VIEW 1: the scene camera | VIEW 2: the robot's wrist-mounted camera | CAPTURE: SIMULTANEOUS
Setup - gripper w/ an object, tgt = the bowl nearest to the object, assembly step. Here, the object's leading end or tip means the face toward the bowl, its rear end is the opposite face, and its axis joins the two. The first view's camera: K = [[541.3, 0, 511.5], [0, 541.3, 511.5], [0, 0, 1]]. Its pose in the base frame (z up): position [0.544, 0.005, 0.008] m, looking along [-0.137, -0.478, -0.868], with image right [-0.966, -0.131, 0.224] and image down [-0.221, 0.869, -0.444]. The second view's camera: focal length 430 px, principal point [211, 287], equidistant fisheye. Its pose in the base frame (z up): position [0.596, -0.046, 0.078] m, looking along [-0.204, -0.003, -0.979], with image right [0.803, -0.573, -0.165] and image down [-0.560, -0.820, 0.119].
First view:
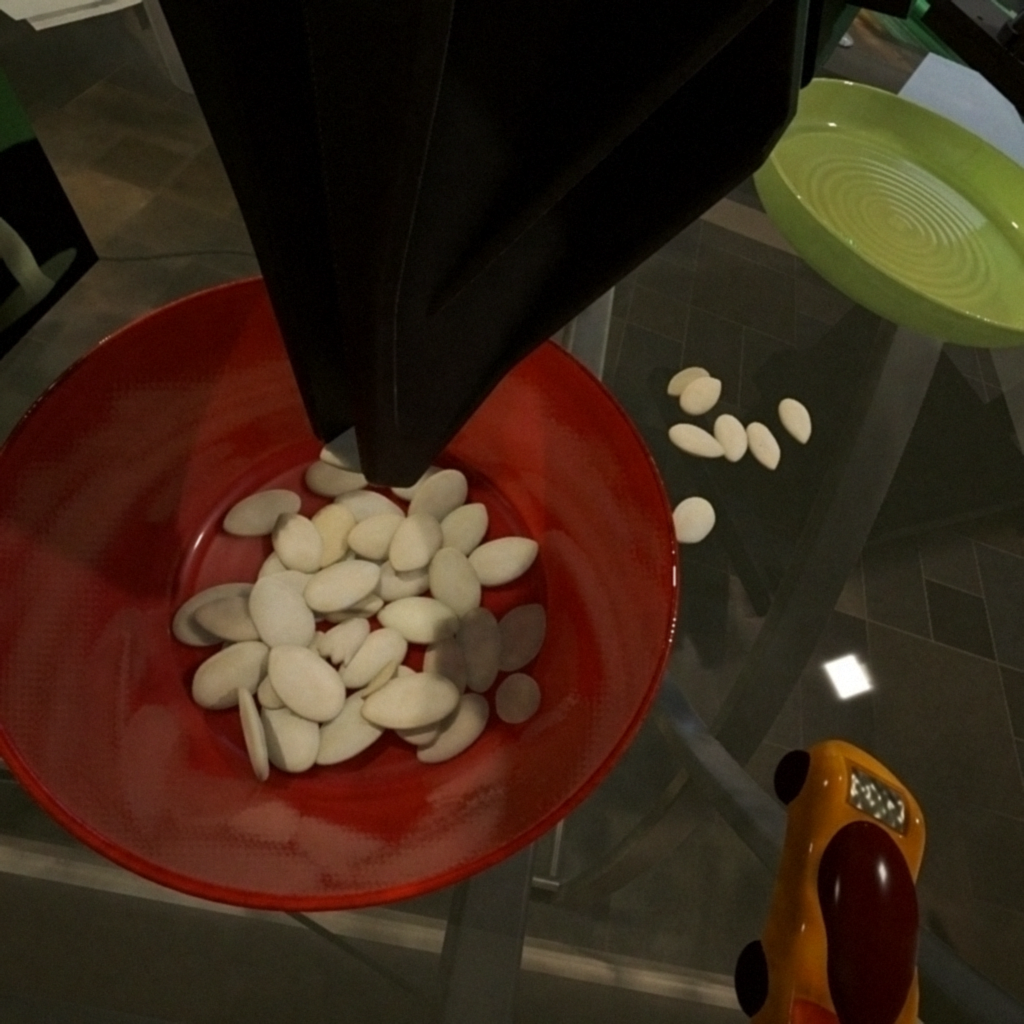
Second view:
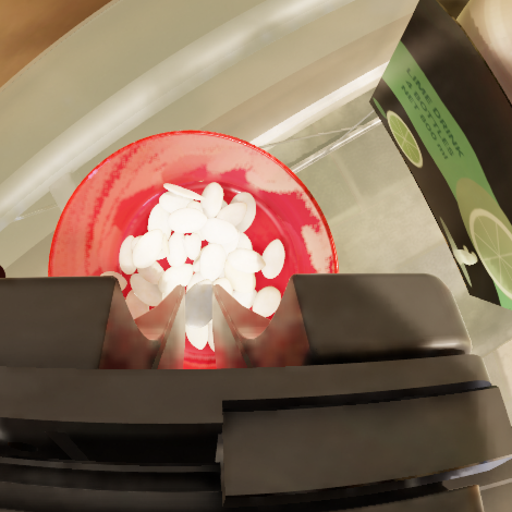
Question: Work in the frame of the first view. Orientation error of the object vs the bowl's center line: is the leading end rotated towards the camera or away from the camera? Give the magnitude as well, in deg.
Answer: towards, 5°

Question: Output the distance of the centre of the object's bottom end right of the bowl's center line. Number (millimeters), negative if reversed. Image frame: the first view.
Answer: 0.2

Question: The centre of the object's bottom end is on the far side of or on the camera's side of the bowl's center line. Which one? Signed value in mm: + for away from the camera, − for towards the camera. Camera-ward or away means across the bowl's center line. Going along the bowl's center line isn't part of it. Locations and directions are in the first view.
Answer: 10.2

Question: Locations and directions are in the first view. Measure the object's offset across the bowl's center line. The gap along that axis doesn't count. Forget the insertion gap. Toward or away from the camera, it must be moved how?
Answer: Toward the camera
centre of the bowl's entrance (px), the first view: [374, 506]
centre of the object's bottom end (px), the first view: [376, 449]
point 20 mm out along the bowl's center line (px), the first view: [374, 444]
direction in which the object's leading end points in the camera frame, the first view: [-0.20, 0.51, 0.83]
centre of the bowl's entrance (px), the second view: [182, 283]
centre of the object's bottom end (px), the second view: [200, 303]
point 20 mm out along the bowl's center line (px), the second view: [168, 290]
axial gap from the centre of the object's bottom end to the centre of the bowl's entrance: 2.9 mm
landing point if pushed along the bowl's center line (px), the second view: [201, 301]
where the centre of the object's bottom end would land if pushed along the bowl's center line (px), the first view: [376, 457]
